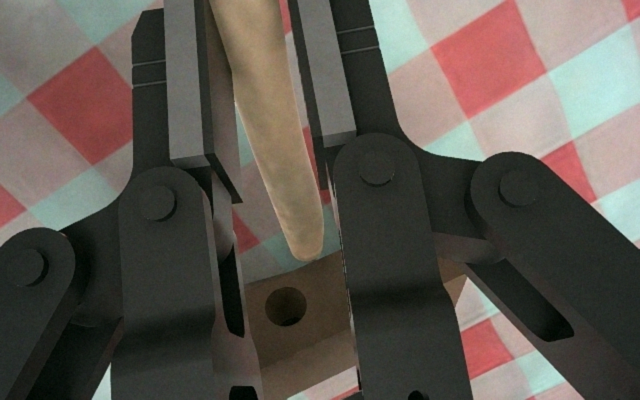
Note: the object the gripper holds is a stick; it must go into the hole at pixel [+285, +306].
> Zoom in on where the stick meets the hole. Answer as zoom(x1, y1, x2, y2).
zoom(210, 150, 420, 360)
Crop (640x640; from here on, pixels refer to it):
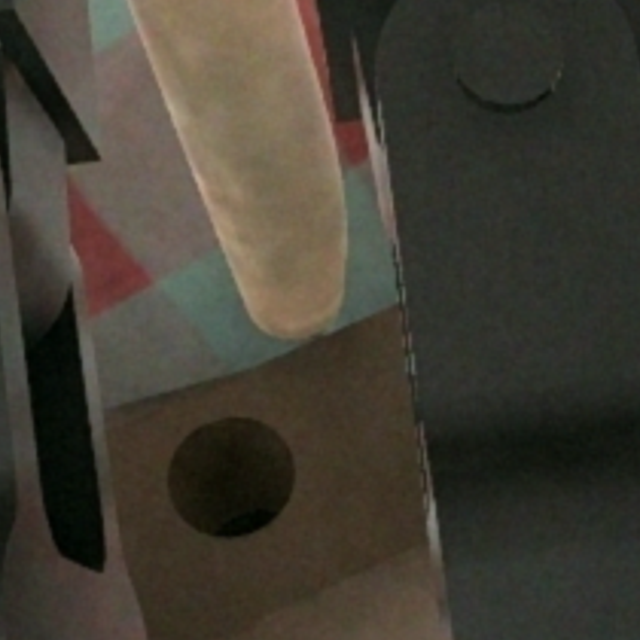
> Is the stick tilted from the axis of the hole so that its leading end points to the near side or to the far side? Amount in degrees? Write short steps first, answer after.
Leading end at (294, 294)
50 mm back along its center line: (251, 94)
If it were straight, that would be at (251, 62)
The difference has a component of 30.5 px to the near side
At about 8.16 px/mm, that's 30.5 / 8.16 = 3.7 mm
Its tail end leans asin(3.7 / 50) = 4° that way, so its leading end points to the far side
Final answer: Far side, 4°
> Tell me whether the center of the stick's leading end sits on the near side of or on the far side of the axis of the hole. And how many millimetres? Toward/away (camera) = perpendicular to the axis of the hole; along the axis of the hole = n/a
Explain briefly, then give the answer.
Leading end at (294, 294), hole at (231, 475)
Gap along the axis ≈ 10.9 mm
Pushed straight in, it lands at (301, 332)
Its miss has a component of 121.0 px to the far side
Scale that way ≈ 7.13 px/mm
Offset = 121.0 / 7.13 = 17.0 mm
Final answer: Far side, 17.0 mm
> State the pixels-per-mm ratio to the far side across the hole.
7.5
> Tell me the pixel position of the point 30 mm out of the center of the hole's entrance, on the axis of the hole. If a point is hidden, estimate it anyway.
(198, 375)
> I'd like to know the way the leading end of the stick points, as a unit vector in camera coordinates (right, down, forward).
[0.06, 0.47, 0.88]
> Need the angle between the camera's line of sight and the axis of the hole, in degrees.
23°
